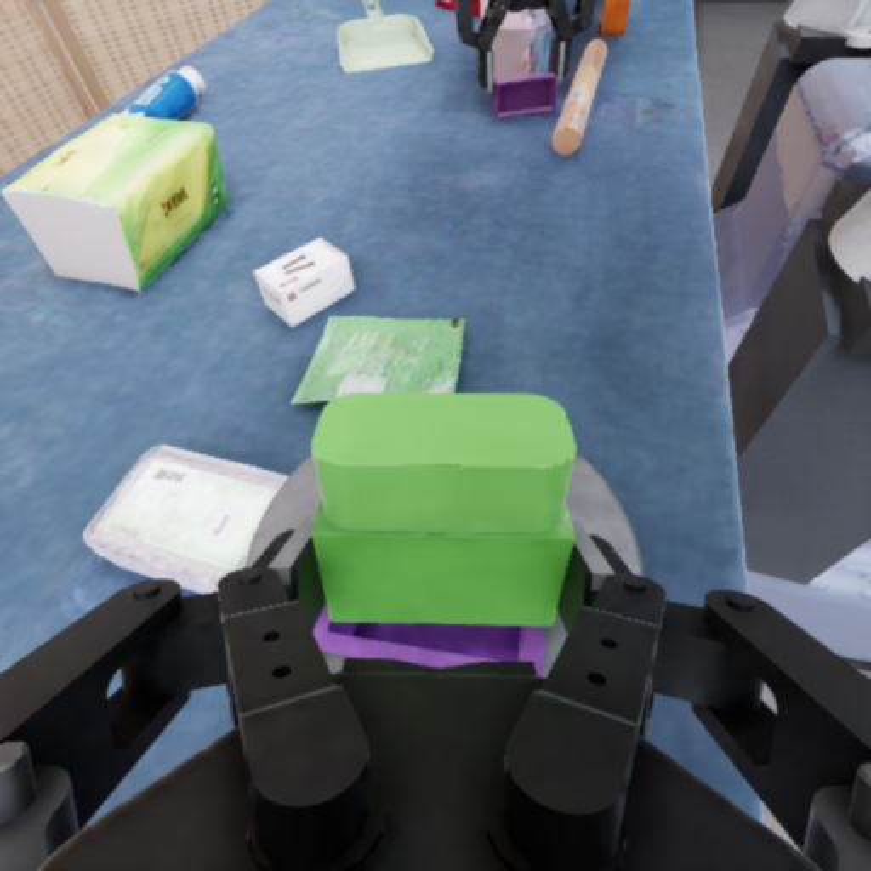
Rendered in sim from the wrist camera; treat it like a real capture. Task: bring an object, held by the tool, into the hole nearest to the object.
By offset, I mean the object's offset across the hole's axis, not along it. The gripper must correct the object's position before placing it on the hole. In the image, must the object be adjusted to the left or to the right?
To the left

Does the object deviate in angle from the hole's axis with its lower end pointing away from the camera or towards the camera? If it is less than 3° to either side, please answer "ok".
towards

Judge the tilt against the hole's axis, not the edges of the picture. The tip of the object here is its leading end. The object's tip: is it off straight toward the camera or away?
Toward, by 15°.

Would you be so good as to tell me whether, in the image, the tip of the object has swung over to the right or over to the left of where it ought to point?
It has swung 5° over to the left.

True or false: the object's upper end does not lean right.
false

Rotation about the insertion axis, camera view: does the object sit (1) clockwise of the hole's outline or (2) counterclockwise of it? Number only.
2

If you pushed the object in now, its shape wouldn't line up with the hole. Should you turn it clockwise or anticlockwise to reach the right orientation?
Turn it clockwise.

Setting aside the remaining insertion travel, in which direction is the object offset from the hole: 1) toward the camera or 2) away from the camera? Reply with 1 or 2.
1
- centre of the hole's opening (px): (438, 554)
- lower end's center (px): (442, 538)
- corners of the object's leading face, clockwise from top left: (361, 473), (527, 475), (553, 627), (330, 622)
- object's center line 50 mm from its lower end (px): (443, 417)
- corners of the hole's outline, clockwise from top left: (373, 470), (534, 488), (523, 664), (326, 632)
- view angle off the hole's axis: 24°
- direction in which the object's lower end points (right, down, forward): [0.00, 0.79, 0.61]
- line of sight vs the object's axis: 41°
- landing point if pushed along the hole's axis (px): (445, 564)
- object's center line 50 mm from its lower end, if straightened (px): (432, 452)
